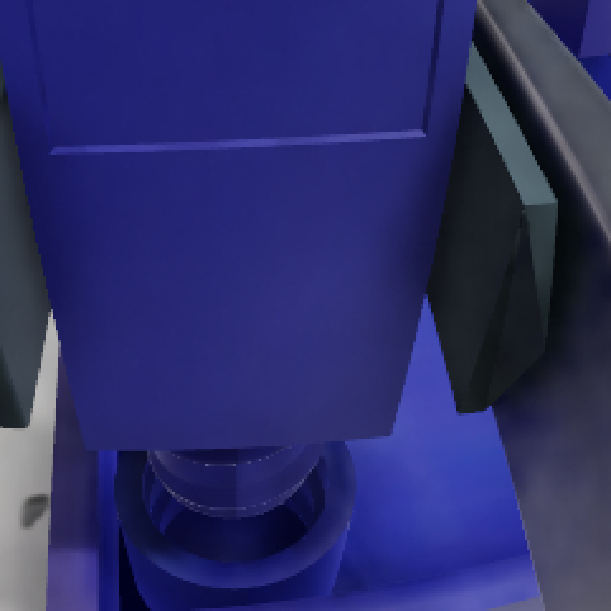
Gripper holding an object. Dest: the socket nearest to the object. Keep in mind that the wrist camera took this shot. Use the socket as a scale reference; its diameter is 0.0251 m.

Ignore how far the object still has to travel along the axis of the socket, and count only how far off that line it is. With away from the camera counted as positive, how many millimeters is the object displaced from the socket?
1.8 mm
